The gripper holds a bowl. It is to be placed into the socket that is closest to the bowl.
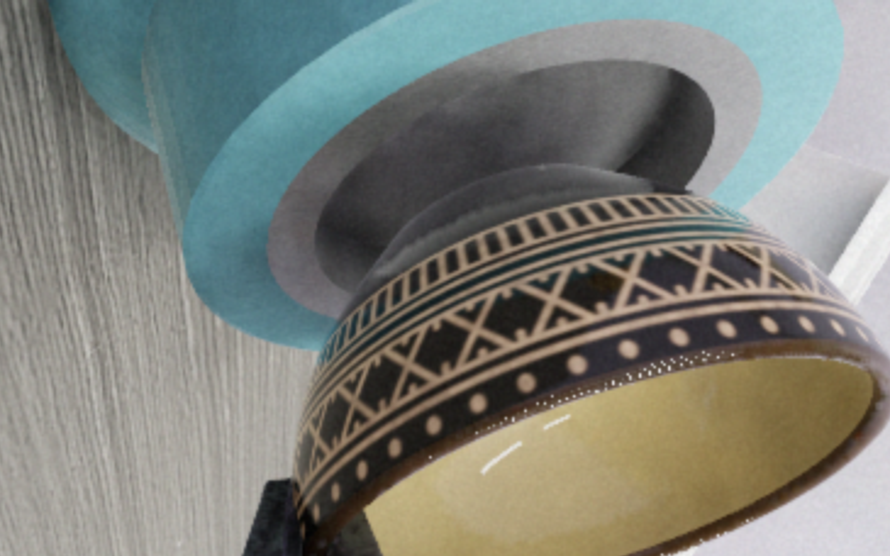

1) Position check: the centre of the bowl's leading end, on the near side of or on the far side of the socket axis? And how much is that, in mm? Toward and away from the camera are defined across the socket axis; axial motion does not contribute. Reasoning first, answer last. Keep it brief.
Leading end at (502, 248), socket at (515, 202)
Gap along the axis ≈ 3.4 mm
Pushed straight in, it lands at (497, 234)
Its miss has a component of 23.5 px to the far side
Scale that way ≈ 2.24 px/mm
Offset = 23.5 / 2.24 = 10.5 mm
So: far side, 10.5 mm

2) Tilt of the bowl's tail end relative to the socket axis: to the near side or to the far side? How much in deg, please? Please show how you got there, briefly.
If it were straight, the bowl would be seen about 64° from end-on
It's seen about 58° from end-on
Its tail end leans 64 - 58 = 6° to the near side, so its leading end points to the far side
So: near side, 6 degrees

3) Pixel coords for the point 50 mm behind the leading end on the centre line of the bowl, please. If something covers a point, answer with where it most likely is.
(580, 460)

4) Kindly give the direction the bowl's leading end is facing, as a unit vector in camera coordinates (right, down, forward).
[-0.26, -0.86, 0.44]
